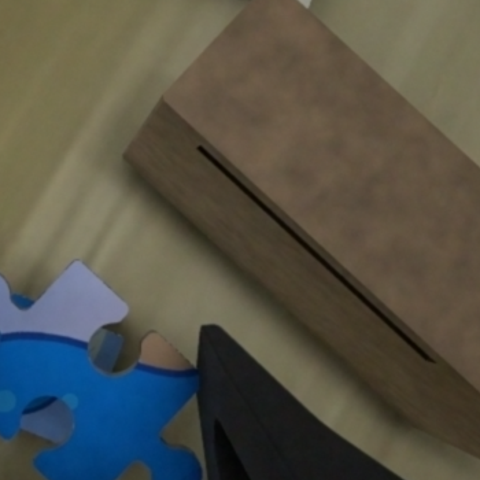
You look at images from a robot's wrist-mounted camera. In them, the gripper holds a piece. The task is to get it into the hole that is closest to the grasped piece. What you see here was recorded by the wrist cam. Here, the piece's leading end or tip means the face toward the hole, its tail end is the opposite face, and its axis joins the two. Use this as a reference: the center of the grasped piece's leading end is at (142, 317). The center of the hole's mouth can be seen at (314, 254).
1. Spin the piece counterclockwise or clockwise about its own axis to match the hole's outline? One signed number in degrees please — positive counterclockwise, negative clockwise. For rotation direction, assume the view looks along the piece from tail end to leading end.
2
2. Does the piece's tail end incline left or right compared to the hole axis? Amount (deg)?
left, 1°
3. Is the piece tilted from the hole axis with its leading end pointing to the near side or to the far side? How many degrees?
near side, 5°
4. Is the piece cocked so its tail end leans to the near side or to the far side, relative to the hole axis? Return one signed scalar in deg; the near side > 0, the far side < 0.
-5
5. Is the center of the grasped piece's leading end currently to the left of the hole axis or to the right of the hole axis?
left
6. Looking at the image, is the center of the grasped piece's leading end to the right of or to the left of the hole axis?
left
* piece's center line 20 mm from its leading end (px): (61, 405)
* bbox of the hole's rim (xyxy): [195, 144, 438, 364]
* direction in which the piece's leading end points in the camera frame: [0.68, -0.73, 0.03]
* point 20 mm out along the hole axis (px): (238, 342)
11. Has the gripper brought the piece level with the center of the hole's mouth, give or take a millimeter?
no
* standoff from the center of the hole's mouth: 28 mm
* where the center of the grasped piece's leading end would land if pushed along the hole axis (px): (248, 198)
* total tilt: 5°
